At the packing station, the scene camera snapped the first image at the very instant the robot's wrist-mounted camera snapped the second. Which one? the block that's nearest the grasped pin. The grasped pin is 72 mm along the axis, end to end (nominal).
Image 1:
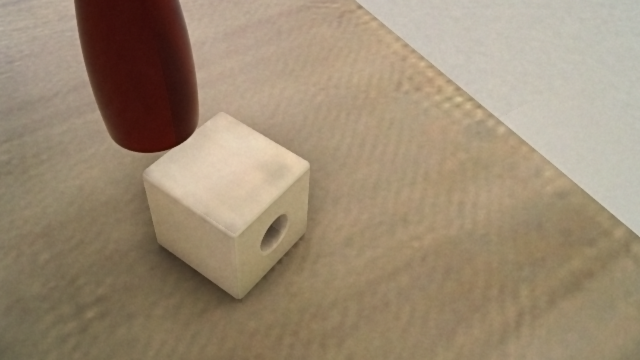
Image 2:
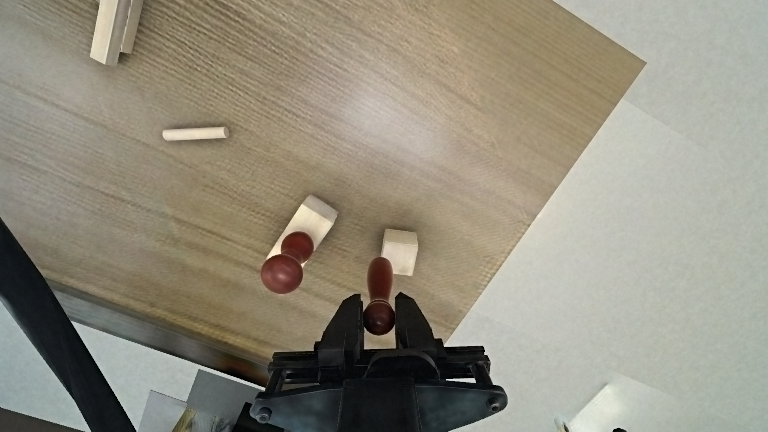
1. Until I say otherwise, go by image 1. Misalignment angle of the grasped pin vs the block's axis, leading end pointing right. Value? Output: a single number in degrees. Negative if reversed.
3
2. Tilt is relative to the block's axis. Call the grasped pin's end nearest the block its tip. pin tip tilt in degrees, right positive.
3
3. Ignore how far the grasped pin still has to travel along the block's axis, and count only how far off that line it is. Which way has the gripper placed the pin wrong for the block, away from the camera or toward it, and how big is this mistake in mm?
Toward the camera, 8 mm.
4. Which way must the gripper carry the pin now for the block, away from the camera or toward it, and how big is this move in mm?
Away from the camera, 8 mm.
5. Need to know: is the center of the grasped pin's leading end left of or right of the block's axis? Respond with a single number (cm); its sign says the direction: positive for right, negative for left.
-1.5
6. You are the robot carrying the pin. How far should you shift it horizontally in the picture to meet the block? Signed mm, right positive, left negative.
+15 mm
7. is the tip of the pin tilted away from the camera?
no
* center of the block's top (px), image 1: x=227, y=166
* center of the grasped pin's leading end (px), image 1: x=154, y=123
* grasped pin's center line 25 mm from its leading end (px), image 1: x=129, y=14
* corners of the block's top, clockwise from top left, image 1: x=139, y=171, x=221, y=107, x=312, y=161, x=234, y=235
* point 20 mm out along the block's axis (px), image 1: x=224, y=103
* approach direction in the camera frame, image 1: [-0.07, 0.66, 0.75]
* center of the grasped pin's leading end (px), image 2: x=380, y=267
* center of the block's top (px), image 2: x=398, y=259
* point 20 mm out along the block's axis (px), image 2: x=400, y=271
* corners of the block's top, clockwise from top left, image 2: x=384, y=241, x=418, y=246, x=412, y=276, x=379, y=272
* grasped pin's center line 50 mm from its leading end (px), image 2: x=379, y=304
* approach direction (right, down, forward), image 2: [-0.01, -0.35, 0.94]
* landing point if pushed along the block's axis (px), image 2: x=380, y=253
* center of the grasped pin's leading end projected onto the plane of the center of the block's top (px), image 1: x=166, y=198
